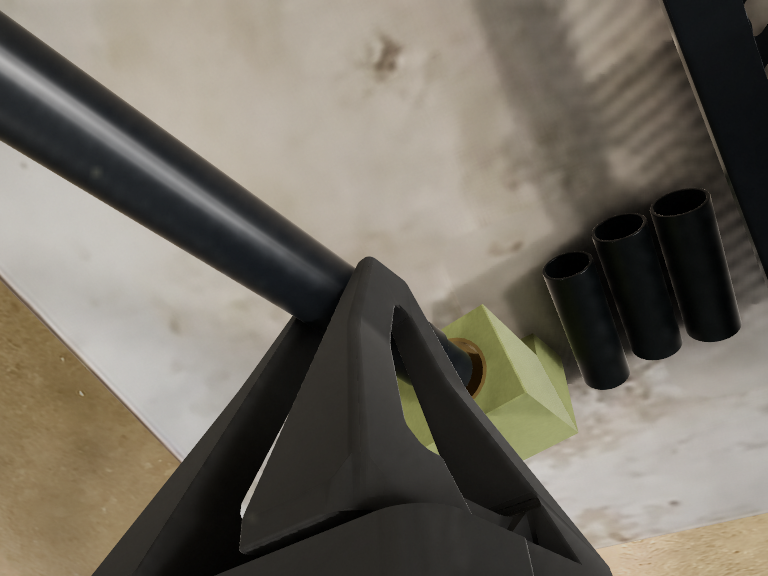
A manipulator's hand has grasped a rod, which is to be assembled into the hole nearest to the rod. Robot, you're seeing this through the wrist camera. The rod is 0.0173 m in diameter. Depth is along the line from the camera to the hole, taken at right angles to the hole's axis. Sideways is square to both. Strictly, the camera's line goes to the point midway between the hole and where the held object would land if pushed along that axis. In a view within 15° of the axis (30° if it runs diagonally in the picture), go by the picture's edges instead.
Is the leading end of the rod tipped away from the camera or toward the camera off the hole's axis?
Toward
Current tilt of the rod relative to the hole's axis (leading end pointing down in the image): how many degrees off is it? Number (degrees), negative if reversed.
0
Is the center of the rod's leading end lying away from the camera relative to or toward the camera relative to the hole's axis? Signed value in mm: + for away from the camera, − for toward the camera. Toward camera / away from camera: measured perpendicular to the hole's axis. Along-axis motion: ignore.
-4
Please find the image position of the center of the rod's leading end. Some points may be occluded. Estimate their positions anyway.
(450, 374)
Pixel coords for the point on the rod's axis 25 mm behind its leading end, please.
(393, 336)
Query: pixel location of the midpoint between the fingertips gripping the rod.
(354, 289)
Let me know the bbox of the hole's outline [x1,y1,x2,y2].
[421, 341, 482, 406]
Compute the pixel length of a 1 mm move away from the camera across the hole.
2.9
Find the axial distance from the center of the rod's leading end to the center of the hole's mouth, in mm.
7
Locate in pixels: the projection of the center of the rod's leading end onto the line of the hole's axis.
(440, 366)
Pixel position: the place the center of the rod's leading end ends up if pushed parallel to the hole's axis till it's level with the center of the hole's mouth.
(461, 381)
